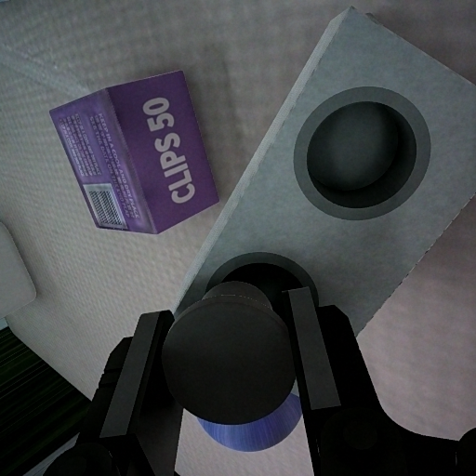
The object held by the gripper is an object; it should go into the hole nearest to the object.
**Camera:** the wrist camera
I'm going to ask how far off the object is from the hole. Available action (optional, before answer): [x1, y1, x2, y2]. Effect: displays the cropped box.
[100, 180, 370, 450]
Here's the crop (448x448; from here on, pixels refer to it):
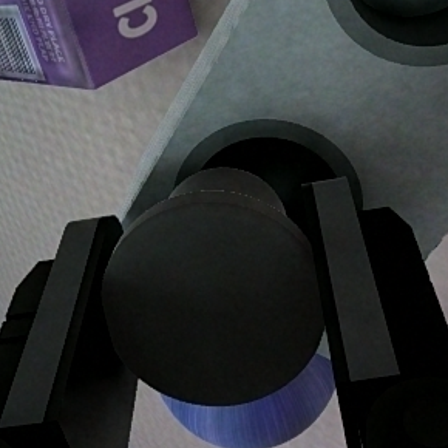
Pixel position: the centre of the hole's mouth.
(266, 205)
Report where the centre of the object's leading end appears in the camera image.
(224, 223)
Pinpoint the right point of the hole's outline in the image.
(342, 213)
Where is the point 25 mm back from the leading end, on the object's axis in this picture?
(213, 301)
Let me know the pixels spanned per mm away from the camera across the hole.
5.1
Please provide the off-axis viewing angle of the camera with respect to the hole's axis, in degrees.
31°
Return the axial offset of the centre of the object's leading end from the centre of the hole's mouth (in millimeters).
2 mm
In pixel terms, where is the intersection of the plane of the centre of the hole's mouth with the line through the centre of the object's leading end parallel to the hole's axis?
(225, 217)
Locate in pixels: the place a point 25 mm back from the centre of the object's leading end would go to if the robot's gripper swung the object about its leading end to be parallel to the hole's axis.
(209, 323)
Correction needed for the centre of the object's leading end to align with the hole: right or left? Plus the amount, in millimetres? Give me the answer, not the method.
Right, 7 mm
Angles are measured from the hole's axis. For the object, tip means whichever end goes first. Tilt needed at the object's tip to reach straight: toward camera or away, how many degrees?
Toward, 8°
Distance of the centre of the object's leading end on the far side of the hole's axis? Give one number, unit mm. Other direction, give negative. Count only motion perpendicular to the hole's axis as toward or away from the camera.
3
